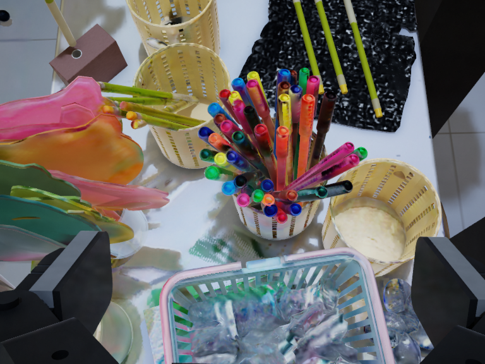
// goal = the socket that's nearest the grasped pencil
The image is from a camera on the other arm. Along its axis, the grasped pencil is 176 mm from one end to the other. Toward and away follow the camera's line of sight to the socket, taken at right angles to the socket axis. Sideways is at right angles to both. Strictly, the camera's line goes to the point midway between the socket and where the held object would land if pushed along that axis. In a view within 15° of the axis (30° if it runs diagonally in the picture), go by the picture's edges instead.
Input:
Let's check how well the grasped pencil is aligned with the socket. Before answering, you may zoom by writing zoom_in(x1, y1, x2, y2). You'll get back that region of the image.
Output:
zoom_in(40, 0, 140, 100)
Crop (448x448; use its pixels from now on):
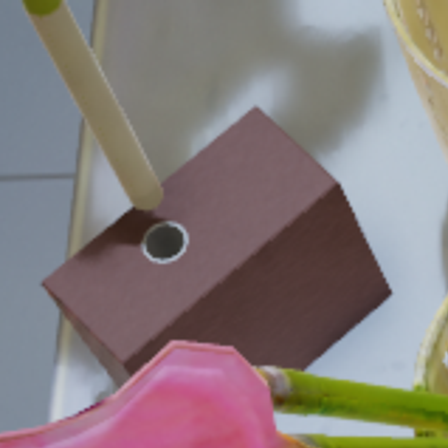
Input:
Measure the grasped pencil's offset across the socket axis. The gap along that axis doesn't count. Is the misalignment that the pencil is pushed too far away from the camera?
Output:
Yes
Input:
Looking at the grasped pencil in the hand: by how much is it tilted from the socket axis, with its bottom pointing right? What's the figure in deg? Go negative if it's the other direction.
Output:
-3
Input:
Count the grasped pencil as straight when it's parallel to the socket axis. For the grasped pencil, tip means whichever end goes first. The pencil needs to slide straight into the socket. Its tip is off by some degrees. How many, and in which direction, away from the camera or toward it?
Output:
3 degrees, toward the camera.
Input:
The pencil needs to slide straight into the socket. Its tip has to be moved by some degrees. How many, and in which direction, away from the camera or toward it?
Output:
3 degrees, away from the camera.
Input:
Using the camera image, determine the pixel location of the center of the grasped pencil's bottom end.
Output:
[149, 200]
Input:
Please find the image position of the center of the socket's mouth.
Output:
[164, 242]
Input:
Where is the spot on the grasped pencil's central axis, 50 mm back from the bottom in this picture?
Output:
[65, 44]
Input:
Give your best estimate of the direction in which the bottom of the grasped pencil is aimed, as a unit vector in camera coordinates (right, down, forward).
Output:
[0.03, 0.38, 0.93]
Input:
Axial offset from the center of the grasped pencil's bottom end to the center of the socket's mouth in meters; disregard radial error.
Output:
0.011 m
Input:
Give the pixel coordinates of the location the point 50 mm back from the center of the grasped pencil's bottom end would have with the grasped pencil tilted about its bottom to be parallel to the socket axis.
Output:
[61, 59]
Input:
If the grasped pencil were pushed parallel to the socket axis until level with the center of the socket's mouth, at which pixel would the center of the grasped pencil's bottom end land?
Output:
[167, 229]
